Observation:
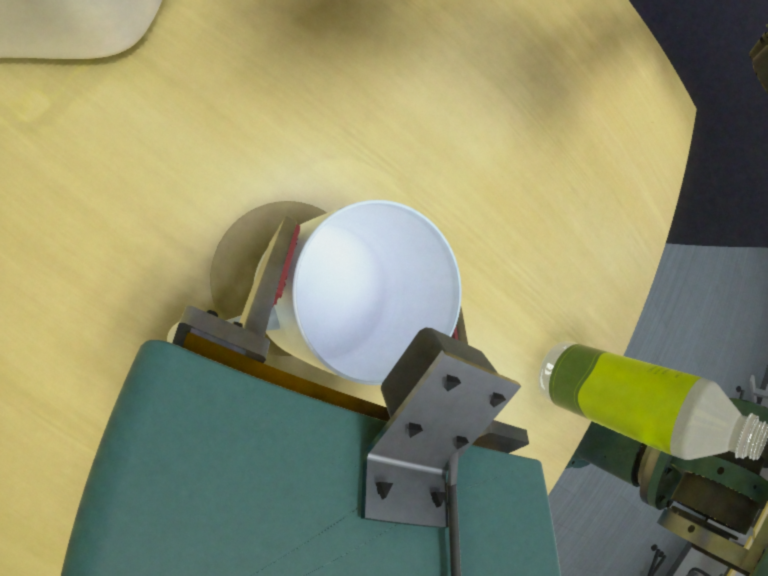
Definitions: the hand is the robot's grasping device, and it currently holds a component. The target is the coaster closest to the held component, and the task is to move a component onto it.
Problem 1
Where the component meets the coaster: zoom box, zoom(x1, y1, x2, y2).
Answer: zoom(100, 100, 490, 490)
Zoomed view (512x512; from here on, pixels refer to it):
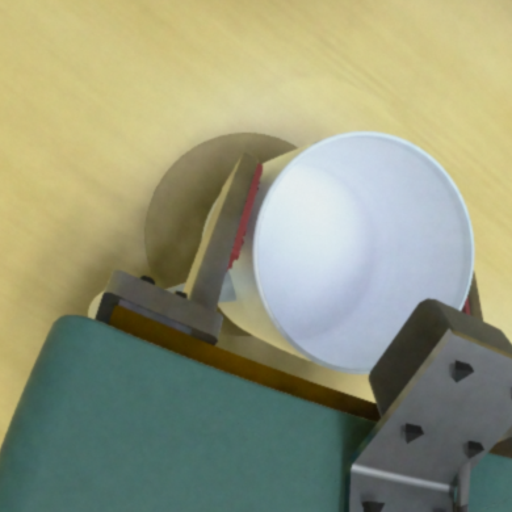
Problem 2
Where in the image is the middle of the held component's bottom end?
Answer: [290, 251]
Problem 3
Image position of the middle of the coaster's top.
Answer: [247, 235]
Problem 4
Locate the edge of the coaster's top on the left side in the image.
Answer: [143, 239]
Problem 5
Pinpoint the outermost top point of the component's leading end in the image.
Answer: [287, 161]
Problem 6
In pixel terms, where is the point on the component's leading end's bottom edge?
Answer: [295, 341]
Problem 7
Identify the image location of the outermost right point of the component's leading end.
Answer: [372, 248]
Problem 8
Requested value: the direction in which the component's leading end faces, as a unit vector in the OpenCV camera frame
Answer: [-0.43, 0.00, 0.90]
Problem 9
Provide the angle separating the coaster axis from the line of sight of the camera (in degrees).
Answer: 10
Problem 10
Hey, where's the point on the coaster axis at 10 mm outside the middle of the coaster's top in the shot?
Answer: [250, 237]
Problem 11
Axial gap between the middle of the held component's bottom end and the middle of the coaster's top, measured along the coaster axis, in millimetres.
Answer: Hard to tell from nearly end-on: about 0 to 20 mm. A side view would settle it.
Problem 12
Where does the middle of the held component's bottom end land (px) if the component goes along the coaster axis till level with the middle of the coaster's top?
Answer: [284, 248]
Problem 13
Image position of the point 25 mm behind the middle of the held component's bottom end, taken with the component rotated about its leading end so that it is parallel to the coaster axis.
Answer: [304, 257]
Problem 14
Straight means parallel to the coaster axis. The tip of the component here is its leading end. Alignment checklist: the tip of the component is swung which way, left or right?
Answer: left
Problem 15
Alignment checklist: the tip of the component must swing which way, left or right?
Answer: right
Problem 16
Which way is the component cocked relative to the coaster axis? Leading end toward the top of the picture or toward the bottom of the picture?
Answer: Down
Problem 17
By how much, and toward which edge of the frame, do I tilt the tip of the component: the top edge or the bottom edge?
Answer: 6° toward the top edge
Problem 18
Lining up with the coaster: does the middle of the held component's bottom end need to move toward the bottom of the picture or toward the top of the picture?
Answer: Up
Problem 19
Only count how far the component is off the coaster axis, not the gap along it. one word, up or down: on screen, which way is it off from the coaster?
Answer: down
